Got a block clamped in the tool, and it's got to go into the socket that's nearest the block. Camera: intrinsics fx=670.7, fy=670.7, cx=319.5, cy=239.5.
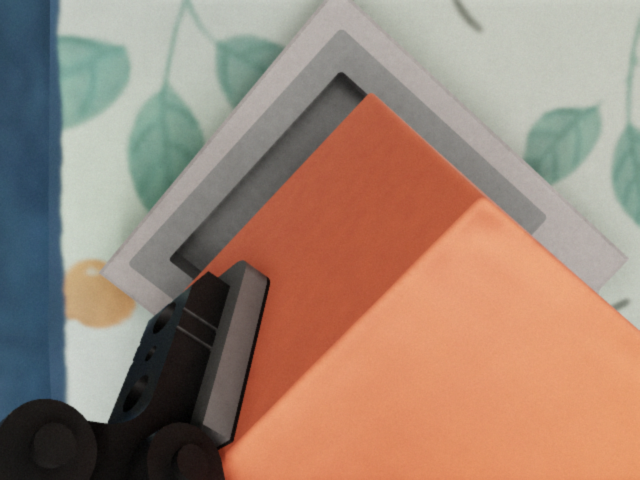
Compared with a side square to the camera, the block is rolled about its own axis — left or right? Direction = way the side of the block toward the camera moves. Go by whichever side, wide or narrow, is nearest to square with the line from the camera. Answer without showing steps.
left

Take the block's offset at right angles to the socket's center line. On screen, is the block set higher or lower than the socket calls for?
lower

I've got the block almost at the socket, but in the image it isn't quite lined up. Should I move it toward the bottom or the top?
top

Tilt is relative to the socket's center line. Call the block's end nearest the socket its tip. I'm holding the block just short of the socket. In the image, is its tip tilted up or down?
Up

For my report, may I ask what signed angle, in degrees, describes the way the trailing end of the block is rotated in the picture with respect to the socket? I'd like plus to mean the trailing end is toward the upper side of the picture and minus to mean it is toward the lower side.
-13°

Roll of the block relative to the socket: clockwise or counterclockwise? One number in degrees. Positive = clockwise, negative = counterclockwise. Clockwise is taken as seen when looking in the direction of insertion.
-1

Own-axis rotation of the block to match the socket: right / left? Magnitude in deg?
right, 1 deg
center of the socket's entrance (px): (339, 240)
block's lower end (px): (360, 281)
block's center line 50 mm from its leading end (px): (422, 408)
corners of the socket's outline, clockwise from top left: (334, 64), (508, 221), (345, 399), (169, 260)
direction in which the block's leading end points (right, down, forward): [-0.17, -0.41, 0.90]
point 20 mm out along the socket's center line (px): (346, 255)

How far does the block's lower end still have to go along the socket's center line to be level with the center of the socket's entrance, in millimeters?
Can't tell exactly from nearly end-on: roughly 20 to 41 mm. A side view would help.
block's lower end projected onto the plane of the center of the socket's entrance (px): (347, 249)
